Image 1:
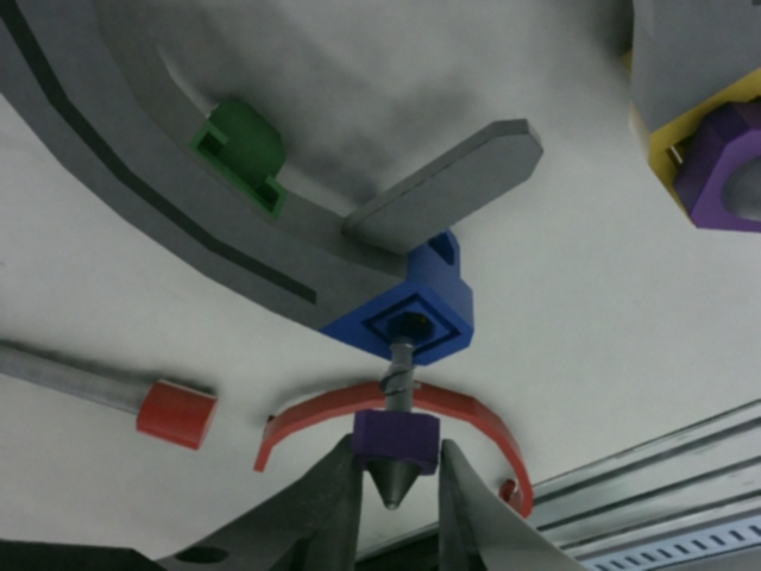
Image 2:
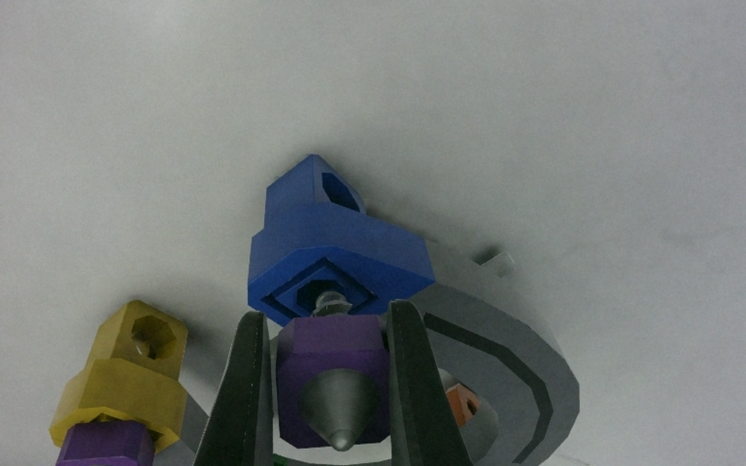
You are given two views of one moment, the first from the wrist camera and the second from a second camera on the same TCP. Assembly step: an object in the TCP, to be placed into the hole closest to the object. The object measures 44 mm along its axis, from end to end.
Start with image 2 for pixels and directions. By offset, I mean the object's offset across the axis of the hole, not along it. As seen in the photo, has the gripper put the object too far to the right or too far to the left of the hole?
It has put it too far to the right.
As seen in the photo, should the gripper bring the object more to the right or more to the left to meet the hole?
It should bring it more to the left.
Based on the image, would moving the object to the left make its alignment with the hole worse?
No
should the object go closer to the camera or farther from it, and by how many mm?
farther from the camera, 2.4 mm
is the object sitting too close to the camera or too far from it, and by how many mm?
too close to the camera, 2.4 mm
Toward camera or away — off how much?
2.4 mm toward the camera.
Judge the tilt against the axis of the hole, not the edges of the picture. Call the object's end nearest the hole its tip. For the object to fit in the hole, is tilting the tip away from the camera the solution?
No
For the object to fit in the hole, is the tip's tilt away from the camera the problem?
Yes
